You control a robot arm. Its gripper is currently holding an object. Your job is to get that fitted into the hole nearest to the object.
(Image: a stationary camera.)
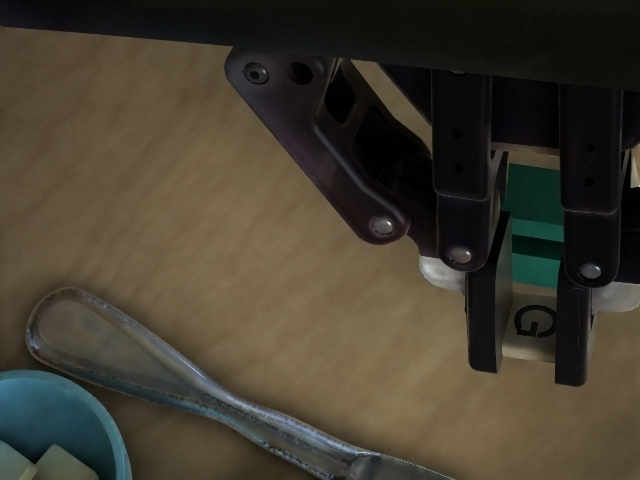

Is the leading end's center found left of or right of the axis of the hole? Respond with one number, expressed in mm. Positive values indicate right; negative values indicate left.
2.4
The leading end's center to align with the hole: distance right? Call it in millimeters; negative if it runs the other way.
-2.4
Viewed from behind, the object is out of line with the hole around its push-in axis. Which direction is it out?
Counterclockwise
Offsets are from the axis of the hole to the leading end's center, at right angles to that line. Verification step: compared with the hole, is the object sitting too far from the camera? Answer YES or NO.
NO
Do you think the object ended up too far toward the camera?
Yes
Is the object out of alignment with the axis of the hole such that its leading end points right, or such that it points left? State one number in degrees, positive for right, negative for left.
-1
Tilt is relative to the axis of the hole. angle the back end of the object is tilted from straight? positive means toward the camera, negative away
-6°
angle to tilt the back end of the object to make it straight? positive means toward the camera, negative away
+6°
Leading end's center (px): [542, 298]
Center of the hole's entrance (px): [543, 248]
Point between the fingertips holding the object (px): [532, 351]
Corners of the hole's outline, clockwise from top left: [506, 233], [583, 245], [580, 263], [505, 251]
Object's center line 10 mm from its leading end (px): [536, 328]
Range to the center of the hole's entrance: 36.7 cm
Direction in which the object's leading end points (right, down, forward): [0.25, -0.74, 0.63]
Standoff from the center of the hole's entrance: 26.3 mm
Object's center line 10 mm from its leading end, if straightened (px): [536, 325]
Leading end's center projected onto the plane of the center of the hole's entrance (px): [556, 232]
